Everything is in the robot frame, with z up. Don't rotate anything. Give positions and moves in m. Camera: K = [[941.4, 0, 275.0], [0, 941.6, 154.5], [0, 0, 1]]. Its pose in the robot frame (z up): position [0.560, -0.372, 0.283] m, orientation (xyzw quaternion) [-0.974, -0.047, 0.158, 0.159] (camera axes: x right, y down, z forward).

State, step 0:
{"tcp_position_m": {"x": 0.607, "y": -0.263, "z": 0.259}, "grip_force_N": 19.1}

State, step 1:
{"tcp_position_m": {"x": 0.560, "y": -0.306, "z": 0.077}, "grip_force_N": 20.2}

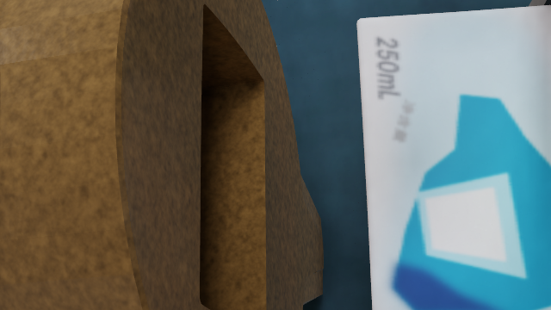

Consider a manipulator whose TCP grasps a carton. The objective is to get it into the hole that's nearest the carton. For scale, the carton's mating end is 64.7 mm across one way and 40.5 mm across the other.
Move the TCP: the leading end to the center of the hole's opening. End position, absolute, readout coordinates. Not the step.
{"x": 0.528, "y": -0.304, "z": 0.073}
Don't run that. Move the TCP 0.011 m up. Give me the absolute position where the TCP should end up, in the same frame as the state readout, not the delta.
{"x": 0.560, "y": -0.306, "z": 0.088}
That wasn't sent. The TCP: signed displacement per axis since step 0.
{"x": -0.047, "y": -0.043, "z": -0.182}
